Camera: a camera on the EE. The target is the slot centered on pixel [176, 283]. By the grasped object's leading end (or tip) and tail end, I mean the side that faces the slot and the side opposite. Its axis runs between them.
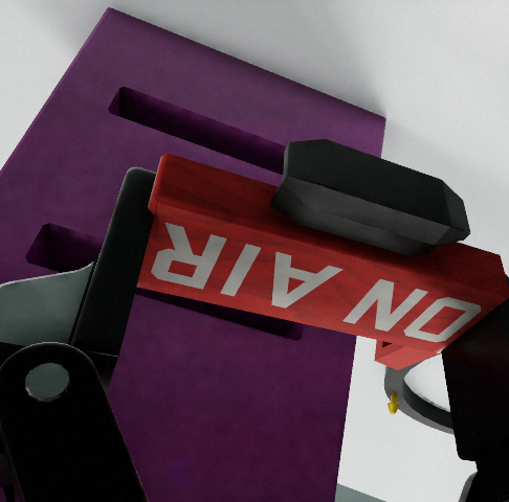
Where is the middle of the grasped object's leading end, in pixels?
(299, 303)
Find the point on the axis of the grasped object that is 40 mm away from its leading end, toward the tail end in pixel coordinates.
(385, 187)
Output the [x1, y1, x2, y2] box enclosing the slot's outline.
[22, 221, 308, 342]
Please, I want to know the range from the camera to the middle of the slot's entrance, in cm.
15.6 cm
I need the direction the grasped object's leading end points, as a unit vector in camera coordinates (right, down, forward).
[-0.42, 0.58, 0.70]
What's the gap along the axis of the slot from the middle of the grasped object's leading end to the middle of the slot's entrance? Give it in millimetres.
31.5 mm
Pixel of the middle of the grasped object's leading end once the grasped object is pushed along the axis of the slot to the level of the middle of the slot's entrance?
(265, 349)
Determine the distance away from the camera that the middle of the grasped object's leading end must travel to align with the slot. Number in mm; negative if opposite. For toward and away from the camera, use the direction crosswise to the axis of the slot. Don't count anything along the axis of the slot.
7.4
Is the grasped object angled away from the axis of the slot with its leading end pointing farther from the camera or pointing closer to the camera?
Closer
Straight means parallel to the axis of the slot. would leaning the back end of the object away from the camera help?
no
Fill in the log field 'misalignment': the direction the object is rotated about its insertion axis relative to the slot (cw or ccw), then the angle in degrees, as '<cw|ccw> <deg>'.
ccw 7
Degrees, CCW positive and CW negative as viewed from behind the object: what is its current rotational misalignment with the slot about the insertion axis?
7°
